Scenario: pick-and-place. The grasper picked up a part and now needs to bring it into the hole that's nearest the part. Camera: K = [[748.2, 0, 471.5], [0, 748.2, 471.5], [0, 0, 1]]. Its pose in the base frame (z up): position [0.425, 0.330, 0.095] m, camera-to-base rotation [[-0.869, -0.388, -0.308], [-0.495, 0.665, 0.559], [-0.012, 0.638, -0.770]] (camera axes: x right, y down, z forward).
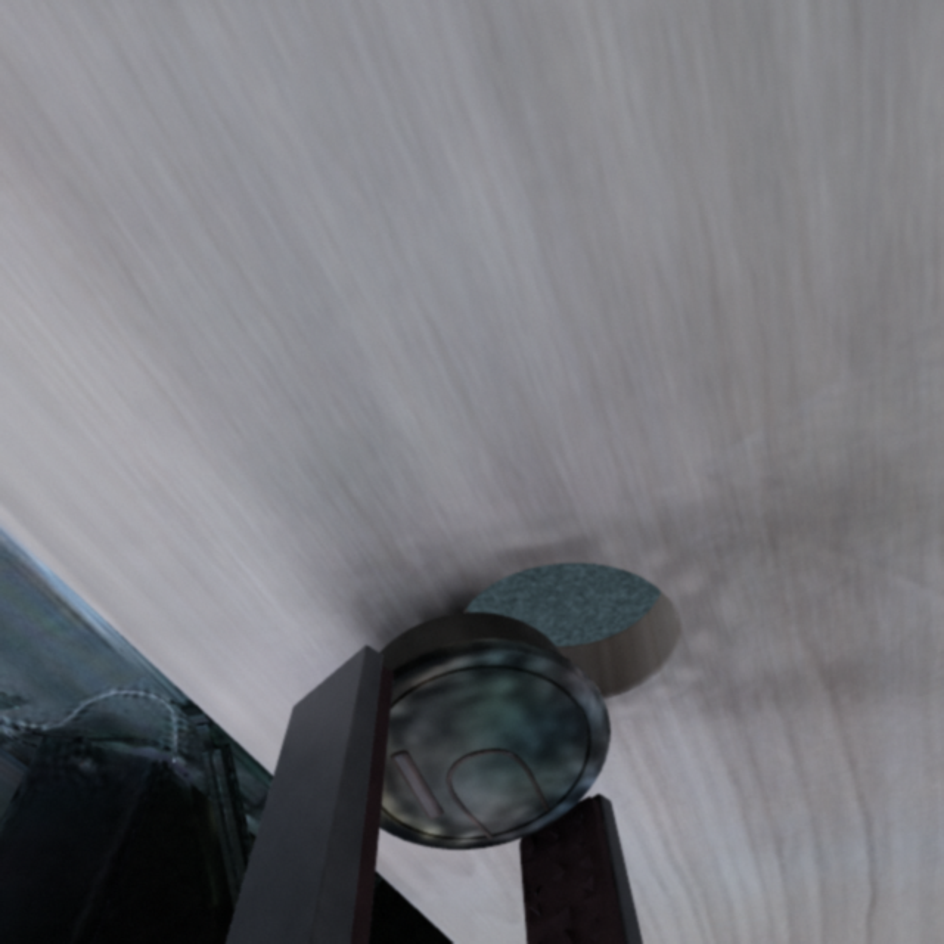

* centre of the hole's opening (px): (566, 640)
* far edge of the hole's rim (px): (564, 704)
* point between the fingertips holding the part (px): (460, 761)
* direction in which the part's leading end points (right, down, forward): [-0.13, -0.41, 0.90]
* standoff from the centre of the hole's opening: 10 mm
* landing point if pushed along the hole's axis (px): (466, 657)
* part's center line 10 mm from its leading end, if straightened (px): (464, 748)

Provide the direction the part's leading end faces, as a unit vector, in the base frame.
[-0.01, 0.29, -0.96]

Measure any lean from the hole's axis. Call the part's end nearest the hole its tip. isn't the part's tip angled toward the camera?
no

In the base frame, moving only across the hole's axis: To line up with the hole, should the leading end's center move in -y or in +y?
-y

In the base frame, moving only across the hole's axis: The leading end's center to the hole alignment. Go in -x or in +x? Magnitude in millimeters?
15 mm -x

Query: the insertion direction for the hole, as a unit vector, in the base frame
[0.00, 0.00, -1.00]

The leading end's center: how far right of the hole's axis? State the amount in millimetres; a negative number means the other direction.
-21

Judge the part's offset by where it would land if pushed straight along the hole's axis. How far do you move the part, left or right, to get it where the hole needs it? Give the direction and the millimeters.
21 mm right

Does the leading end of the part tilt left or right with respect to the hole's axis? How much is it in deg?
9° left

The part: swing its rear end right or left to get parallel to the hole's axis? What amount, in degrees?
9° left

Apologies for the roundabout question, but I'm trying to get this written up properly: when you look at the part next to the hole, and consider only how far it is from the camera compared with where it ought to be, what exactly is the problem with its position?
It's too far from the camera

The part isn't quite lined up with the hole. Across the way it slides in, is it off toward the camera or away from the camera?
away
